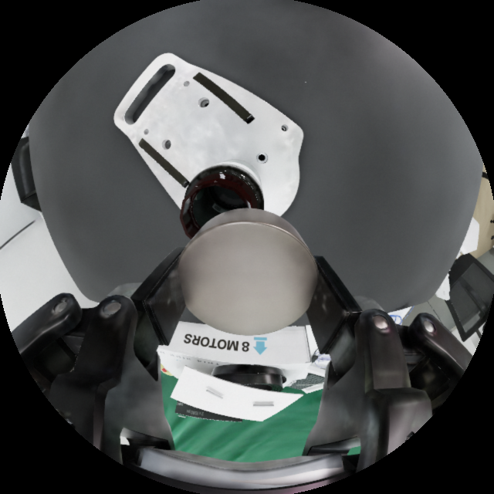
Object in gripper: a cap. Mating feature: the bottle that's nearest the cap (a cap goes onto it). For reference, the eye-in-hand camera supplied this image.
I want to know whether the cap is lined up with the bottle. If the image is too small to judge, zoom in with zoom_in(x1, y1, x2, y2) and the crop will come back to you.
zoom_in(140, 130, 360, 350)
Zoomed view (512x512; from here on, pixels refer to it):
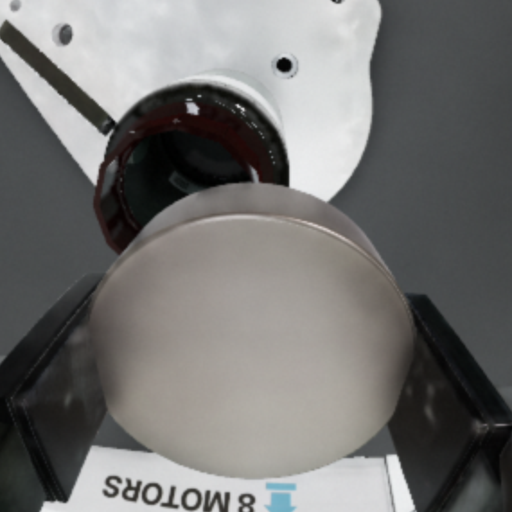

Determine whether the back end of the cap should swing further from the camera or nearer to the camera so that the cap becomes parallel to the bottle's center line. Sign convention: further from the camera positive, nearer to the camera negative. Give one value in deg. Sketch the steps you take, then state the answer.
If it were straight, the cap would be seen about 39° from end-on
It's seen about 32° from end-on
Its back end leans 39 - 32 = 7° nearer to the camera, so its leading end points further from the camera
So: 7

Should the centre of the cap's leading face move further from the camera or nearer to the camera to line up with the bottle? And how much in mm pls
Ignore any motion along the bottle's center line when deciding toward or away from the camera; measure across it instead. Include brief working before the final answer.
Leading end at (251, 320), bottle at (175, 210)
Gap along the axis ≈ 36.8 mm
Pushed straight on, it lands at (257, 235)
Its miss has a component of 2.0 px further from the camera
Scale that way ≈ 3.33 px/mm
Offset = 2.0 / 3.33 = 0.6 mm
So: 0.6 mm nearer

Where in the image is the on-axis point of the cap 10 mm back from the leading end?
(249, 351)

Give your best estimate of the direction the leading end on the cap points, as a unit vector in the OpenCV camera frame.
[0.04, -0.43, 0.90]

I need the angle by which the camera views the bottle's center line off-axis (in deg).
26

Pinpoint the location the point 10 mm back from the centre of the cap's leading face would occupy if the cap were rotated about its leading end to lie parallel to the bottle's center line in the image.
(249, 356)
